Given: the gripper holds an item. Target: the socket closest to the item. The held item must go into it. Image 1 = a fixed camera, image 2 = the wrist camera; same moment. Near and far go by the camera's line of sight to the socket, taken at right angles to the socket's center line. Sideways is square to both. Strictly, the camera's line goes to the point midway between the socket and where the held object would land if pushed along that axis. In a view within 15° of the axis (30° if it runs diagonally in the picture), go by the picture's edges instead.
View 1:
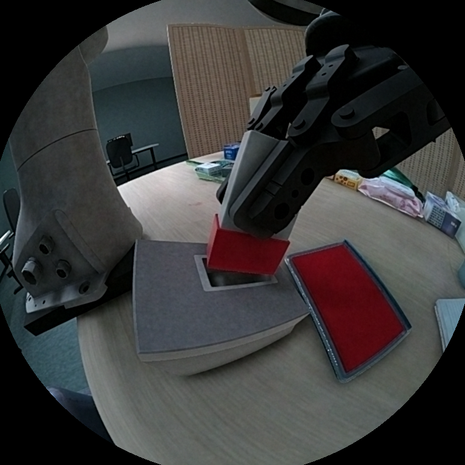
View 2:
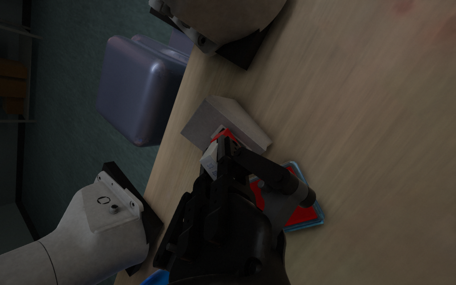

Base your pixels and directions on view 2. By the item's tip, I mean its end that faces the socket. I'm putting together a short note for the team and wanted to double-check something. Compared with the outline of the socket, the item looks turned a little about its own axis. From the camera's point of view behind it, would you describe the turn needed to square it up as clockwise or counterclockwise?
Counterclockwise

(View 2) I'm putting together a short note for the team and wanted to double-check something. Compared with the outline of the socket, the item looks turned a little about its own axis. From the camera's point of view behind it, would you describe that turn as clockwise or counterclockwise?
Clockwise

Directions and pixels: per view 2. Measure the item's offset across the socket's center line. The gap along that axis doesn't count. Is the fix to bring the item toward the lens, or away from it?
Away from the lens, 2.0 mm.

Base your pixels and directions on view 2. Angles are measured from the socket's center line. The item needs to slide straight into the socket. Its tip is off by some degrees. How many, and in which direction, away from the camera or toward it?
8 degrees, away from the camera.

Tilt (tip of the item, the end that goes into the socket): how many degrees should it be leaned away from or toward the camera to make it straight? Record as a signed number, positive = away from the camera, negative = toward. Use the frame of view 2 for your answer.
-8°
